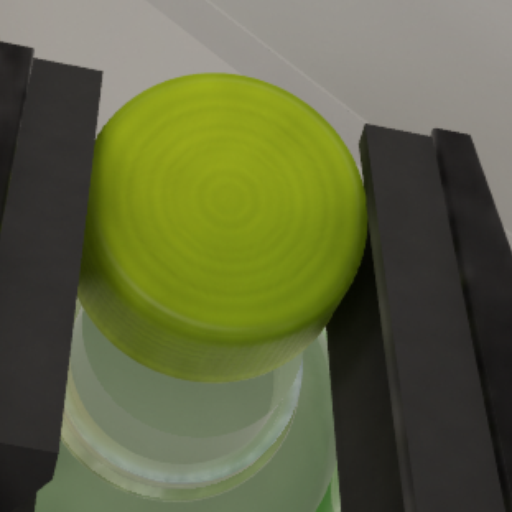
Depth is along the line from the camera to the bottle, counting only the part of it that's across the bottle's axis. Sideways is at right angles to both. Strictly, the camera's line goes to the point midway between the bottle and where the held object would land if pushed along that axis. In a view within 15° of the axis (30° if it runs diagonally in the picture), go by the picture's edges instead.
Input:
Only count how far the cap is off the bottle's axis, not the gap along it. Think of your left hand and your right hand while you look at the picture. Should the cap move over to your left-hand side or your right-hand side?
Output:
It should move over to the right-hand side.
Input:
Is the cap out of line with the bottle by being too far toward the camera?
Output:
No
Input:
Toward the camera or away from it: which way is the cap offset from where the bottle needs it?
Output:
Away
